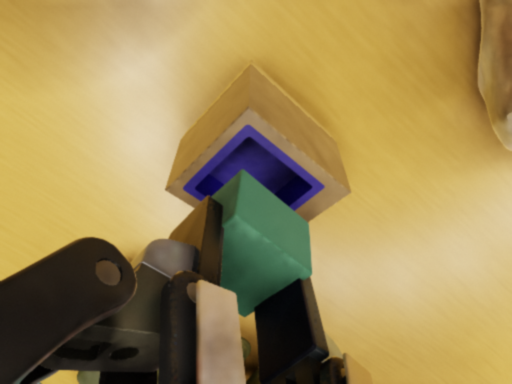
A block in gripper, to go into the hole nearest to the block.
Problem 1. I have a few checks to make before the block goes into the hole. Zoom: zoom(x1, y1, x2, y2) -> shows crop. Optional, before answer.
zoom(150, 90, 370, 310)
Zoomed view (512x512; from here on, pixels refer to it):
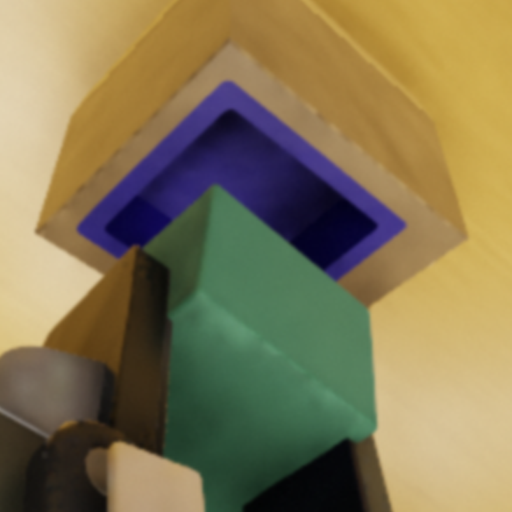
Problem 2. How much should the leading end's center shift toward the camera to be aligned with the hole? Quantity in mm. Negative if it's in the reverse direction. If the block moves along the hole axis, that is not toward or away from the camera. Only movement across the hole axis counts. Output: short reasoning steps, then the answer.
Leading end at (226, 306), hole at (241, 229)
Gap along the axis ≈ 20.0 mm
Pushed straight in, it lands at (229, 227)
Its miss has a component of 1.4 px toward the camera
Scale that way ≈ 4.22 px/mm
Offset = 1.4 / 4.22 = 0.3 mm
So: -0.3
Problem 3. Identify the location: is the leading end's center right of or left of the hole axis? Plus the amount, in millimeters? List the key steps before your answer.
Leading end at (226, 306), hole at (241, 229)
Gap along the axis ≈ 20.0 mm
Pushed straight in, it lands at (229, 227)
Its miss has a component of 12.4 px left
Scale that way ≈ 5.52 px/mm
Offset = 12.4 / 5.52 = 2.2 mm
So: Left, 2.2 mm
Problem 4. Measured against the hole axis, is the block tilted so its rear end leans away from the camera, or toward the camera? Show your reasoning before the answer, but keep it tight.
If it were straight, the block would be seen about 46° from end-on
It's seen about 40° from end-on
Its rear end leans 46 - 40 = 6° toward the camera, so its leading end points away from the camera
So: Toward
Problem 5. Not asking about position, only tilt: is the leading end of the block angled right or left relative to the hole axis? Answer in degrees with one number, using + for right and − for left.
+1
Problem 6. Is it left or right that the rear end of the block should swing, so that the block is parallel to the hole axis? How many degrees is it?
Right, 1°
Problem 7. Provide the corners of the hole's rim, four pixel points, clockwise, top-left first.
(98, 229), (230, 106), (384, 228), (250, 327)
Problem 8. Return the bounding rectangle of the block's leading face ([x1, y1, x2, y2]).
[97, 182, 368, 408]
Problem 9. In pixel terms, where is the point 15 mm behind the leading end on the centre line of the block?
(221, 372)
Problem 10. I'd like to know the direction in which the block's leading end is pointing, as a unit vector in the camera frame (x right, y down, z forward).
[0.03, -0.58, 0.81]
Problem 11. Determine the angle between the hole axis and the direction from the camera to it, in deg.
40°
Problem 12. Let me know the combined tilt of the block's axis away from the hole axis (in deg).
5°
